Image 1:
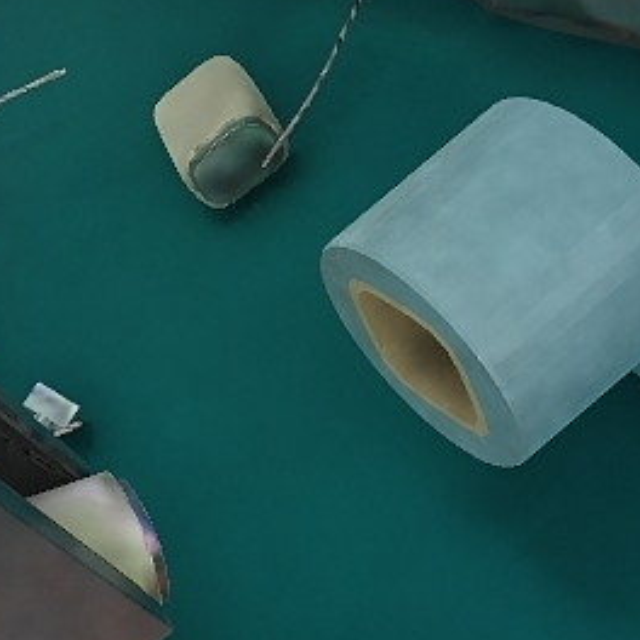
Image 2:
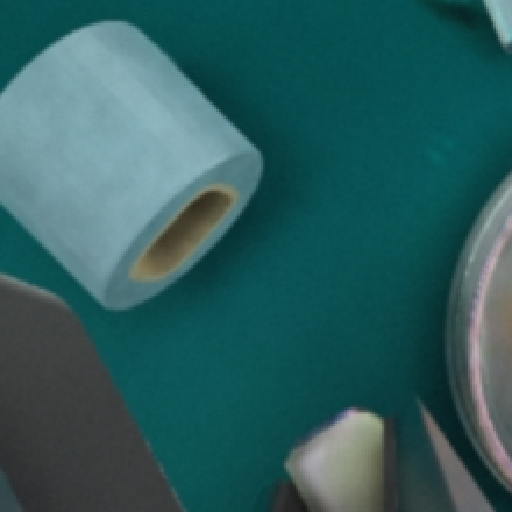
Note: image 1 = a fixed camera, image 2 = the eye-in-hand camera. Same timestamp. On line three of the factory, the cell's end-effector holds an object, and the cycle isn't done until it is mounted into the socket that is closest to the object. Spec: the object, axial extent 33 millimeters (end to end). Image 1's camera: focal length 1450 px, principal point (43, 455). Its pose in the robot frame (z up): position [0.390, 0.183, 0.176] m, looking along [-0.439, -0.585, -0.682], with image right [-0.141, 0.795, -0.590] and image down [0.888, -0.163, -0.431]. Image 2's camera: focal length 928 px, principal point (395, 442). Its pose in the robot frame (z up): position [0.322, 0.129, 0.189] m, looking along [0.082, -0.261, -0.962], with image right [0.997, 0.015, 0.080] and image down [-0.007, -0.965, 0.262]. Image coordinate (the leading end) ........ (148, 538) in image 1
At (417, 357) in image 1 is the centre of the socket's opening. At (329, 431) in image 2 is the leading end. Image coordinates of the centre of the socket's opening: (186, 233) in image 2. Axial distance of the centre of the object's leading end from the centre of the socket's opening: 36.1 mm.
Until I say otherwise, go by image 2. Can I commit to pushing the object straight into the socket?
Not yet. Swing the object's tail end 14 deg right and 14 deg farther from the camera, pivoting on its leading end. Shift the object 5.8 mm right and 1.8 mm closer to the camera. Then push it straight in.
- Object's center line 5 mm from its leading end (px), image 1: (108, 553)
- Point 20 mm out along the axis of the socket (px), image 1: (283, 471)
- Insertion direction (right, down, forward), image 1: [0.77, -0.64, 0.06]
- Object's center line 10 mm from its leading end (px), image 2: (361, 486)
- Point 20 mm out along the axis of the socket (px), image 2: (280, 328)
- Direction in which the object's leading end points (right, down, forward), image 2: [-0.50, -0.84, 0.22]
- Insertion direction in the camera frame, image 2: [-0.71, -0.71, -0.03]
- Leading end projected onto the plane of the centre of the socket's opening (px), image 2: (161, 263)
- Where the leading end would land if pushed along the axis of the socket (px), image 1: (385, 339)
